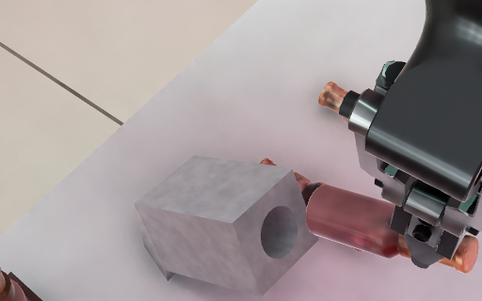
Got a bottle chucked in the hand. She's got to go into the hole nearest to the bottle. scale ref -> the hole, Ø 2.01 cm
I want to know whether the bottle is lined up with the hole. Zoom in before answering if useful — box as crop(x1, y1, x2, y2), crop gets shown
crop(192, 11, 482, 301)
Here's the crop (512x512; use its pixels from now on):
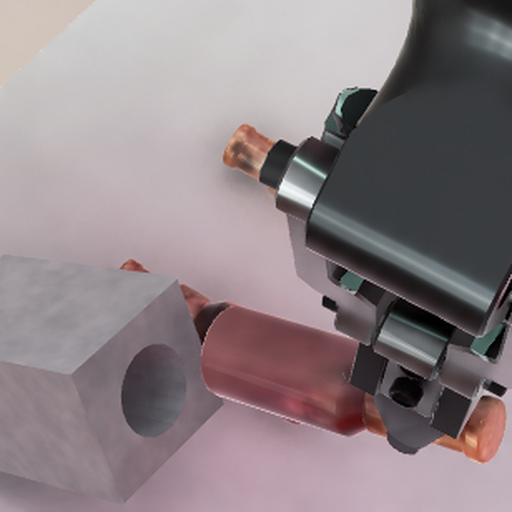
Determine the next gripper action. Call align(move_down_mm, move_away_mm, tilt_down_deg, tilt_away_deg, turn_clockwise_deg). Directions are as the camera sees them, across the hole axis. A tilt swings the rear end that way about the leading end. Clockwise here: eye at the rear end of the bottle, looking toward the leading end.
align(11.3, -0.1, -6, -13, 0)
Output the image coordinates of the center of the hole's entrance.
(154, 390)
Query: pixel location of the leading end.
(221, 348)
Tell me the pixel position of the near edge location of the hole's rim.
(121, 385)
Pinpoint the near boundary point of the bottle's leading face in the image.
(199, 344)
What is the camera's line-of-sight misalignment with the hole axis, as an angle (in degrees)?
48
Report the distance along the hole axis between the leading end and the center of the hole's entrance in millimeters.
16.0 mm
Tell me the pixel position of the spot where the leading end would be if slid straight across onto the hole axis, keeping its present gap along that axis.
(211, 402)
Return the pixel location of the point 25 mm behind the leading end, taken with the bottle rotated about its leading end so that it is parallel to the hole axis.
(318, 364)
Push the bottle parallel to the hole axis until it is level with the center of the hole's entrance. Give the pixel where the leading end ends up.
(164, 338)
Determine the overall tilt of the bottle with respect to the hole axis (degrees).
14
